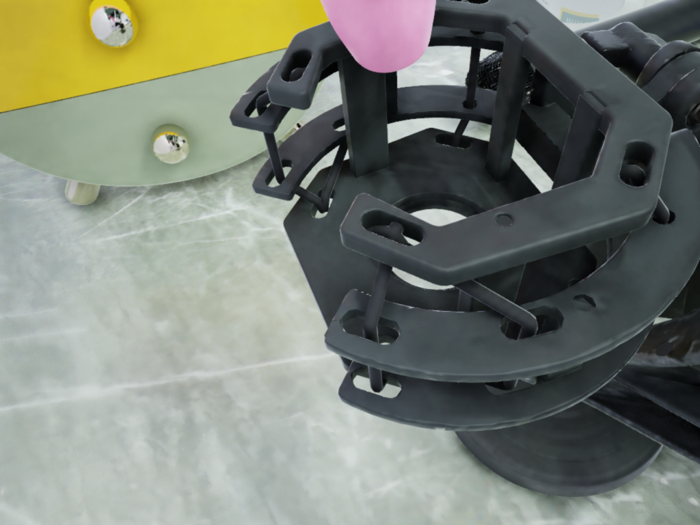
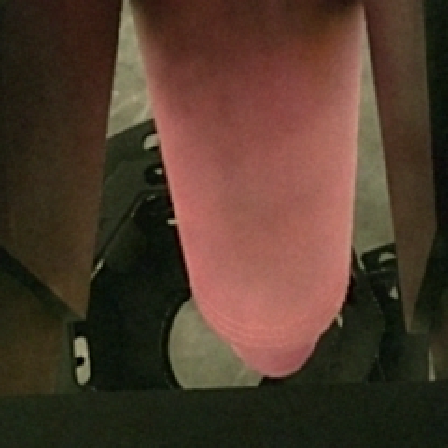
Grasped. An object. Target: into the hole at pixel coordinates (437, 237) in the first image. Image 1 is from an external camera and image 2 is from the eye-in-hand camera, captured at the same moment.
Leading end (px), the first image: [390, 44]
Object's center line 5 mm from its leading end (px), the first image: [386, 25]
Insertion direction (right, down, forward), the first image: [0.11, 0.58, 0.81]
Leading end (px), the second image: [275, 337]
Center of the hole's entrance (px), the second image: [218, 342]
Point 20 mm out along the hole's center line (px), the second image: [213, 331]
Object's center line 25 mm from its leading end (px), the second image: [271, 291]
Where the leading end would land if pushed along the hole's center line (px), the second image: [277, 363]
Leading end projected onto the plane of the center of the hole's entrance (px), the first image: [399, 200]
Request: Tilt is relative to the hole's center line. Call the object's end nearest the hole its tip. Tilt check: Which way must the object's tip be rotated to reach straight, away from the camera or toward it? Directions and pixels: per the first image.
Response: The tip must be rotated 11° toward the camera.
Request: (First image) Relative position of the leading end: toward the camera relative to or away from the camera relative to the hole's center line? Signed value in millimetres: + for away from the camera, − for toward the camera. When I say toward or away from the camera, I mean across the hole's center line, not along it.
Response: +13
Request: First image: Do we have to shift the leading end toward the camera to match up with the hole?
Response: Yes
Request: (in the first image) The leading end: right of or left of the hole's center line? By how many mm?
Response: 10 mm left
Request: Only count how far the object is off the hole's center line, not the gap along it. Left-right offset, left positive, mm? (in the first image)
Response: 10 mm
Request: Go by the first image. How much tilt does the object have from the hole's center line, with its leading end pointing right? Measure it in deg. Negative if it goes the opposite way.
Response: +7
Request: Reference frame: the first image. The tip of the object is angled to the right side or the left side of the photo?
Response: It is angled to the right side.
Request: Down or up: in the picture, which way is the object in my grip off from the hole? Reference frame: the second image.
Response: down
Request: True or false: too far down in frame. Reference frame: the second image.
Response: True
